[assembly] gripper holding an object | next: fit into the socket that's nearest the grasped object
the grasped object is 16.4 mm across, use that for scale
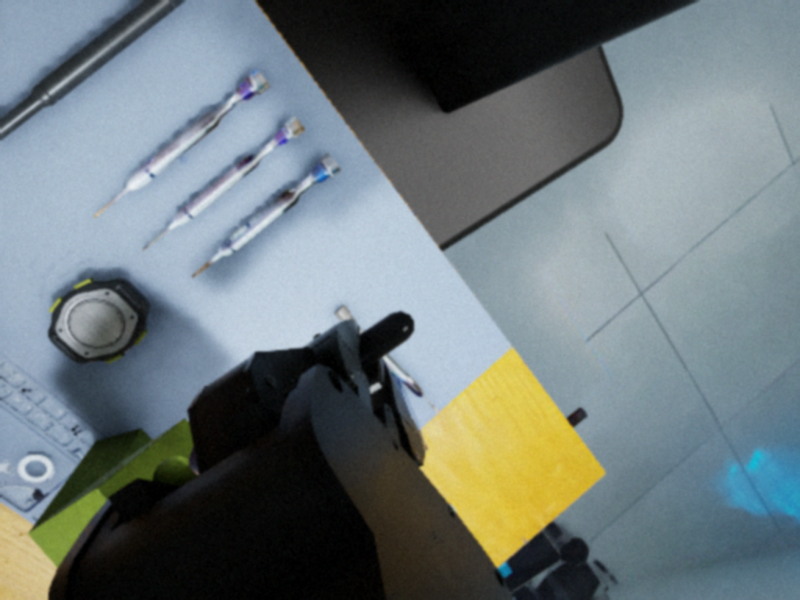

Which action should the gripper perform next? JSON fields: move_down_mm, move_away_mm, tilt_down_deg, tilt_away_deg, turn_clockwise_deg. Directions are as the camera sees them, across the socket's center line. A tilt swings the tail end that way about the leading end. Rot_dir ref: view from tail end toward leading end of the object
{"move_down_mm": 2.0, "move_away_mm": 3.1, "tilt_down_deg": 3, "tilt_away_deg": -22, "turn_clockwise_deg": 0}
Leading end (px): [195, 465]
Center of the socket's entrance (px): [178, 481]
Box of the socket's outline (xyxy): [152, 456, 201, 509]
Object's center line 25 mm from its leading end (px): [245, 431]
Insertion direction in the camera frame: [-0.77, 0.50, 0.40]
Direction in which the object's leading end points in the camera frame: [-0.82, 0.57, 0.03]
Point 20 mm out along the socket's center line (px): [206, 464]
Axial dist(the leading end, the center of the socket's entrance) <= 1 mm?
No
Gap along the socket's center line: 18.0 mm
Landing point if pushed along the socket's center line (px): [169, 481]
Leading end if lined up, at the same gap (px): [203, 466]
